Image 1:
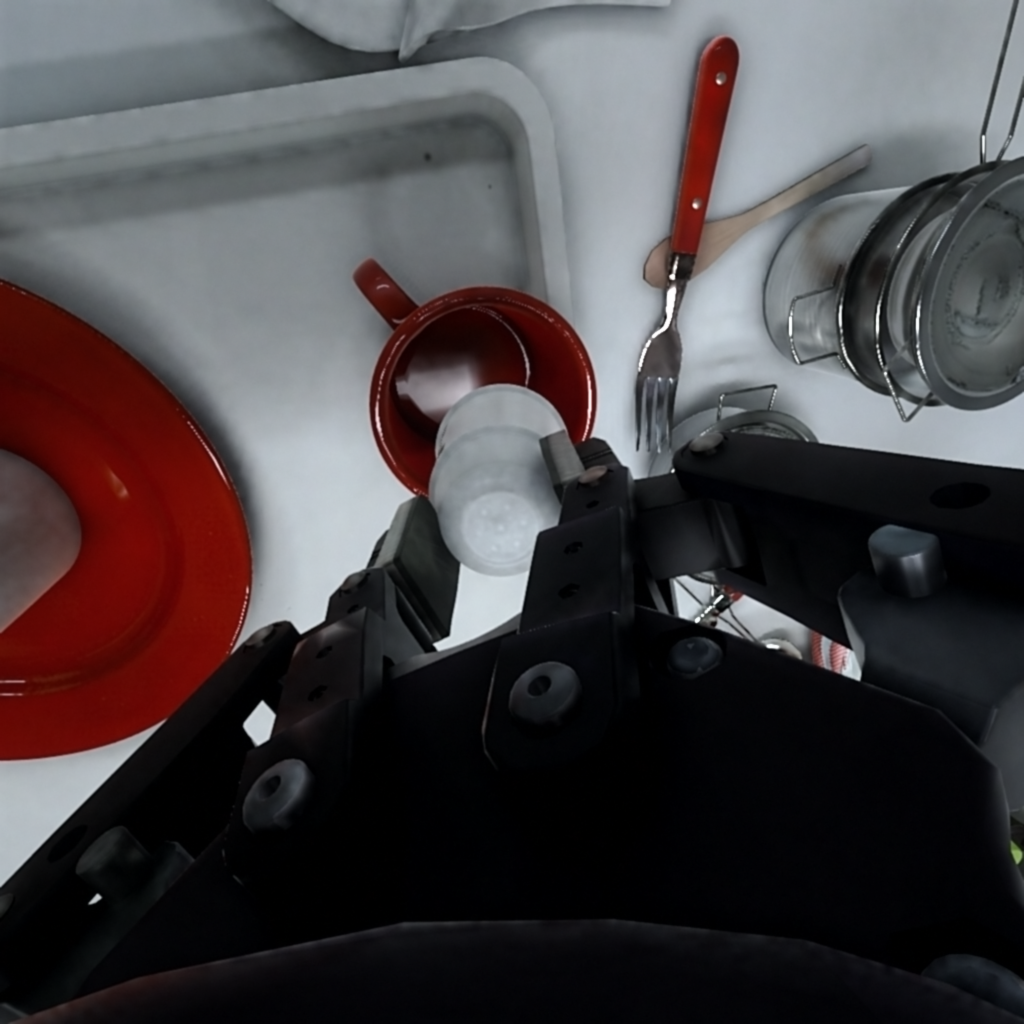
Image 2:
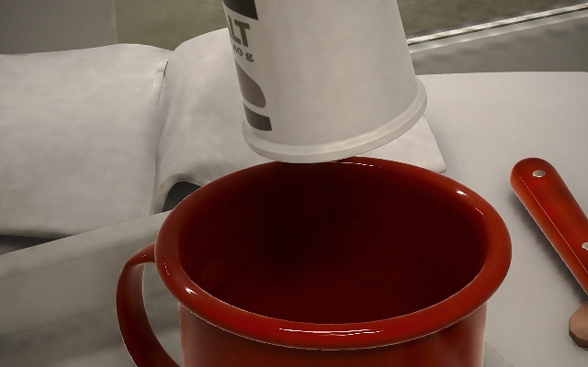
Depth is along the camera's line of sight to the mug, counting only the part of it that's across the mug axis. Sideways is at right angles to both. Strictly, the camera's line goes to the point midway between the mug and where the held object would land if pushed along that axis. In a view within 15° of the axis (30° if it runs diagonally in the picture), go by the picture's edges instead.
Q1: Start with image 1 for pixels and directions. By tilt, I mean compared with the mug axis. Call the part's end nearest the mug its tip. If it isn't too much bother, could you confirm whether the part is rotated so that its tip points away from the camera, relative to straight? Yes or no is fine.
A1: Yes
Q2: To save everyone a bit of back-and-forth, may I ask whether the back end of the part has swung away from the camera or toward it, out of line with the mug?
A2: Toward
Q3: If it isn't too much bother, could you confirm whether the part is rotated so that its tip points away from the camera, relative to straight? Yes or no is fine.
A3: Yes
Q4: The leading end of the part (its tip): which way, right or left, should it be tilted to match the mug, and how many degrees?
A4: Left, 7°
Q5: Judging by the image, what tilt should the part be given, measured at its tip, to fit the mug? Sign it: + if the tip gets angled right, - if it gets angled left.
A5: -7°
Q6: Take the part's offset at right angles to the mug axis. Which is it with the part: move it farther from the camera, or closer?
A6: Move it closer to the camera, 4.4 mm.
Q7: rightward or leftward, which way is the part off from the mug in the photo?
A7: leftward
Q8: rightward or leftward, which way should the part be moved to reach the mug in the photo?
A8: rightward
